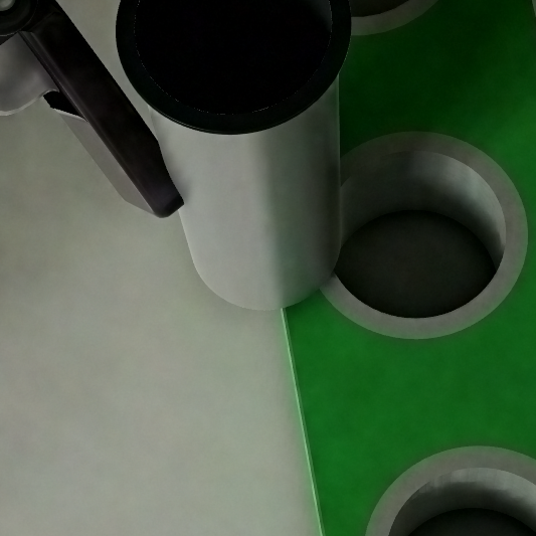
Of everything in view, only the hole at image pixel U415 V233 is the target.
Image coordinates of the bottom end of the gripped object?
(265, 240)
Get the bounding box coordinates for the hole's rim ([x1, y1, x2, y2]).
[325, 150, 505, 318]
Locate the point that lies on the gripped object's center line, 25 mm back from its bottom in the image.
(257, 184)
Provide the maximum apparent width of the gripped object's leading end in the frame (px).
152
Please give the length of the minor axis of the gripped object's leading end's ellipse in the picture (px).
140
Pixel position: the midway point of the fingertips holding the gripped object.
(232, 144)
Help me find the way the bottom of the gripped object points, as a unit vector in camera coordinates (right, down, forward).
[0.08, 0.32, 0.94]
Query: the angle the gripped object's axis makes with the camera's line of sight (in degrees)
22
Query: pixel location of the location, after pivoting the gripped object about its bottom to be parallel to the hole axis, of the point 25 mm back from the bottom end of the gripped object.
(257, 184)
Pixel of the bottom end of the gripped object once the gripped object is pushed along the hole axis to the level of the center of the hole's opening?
(266, 243)
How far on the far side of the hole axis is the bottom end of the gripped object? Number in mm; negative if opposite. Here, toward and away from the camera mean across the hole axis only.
-0.2
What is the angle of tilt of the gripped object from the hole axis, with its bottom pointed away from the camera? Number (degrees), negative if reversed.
0
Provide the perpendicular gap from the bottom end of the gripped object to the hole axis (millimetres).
26.3
